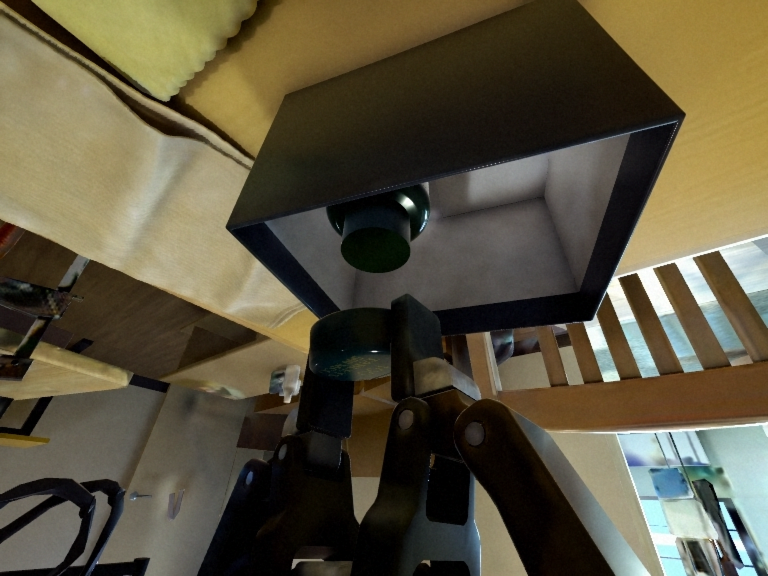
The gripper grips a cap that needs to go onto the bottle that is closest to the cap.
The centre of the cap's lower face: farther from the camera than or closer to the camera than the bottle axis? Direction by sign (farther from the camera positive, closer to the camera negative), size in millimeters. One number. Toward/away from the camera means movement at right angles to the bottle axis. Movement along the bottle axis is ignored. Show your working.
Leading end at (361, 328), bottle at (375, 252)
Gap along the axis ≈ 35.1 mm
Pushed straight on, it lands at (367, 259)
Its miss has a component of 7.7 px farther from the camera
Scale that way ≈ 1.43 px/mm
Offset = 7.7 / 1.43 = 5.4 mm
So: 5.4
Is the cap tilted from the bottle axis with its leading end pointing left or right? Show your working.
Leading end at (361, 328)
10 mm back along its center line: (363, 353)
If it were straight, that would be at (359, 352)
The difference has a component of 4.0 px right
At about 2.67 px/mm, that's 4.0 / 2.67 = 1.5 mm
Its tail end leans asin(1.5 / 10) = 9° that way, so its leading end points left
So: Left
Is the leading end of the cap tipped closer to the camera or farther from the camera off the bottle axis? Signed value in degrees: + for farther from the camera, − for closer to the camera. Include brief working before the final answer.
If it were straight, the cap would be seen about 64° from end-on
It's seen about 68° from end-on
Its tail end leans 68 - 64 = 4° farther from the camera, so its leading end points closer to the camera
So: -4
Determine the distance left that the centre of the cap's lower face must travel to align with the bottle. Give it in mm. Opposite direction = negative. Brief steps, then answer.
Leading end at (361, 328), bottle at (375, 252)
Gap along the axis ≈ 35.1 mm
Pushed straight on, it lands at (367, 259)
Its miss has a component of 7.7 px left
Scale that way ≈ 2.24 px/mm
Offset = 7.7 / 2.24 = 3.4 mm
So: -3.4
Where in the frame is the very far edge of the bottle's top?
(373, 273)
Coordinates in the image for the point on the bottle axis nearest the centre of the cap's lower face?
(370, 323)
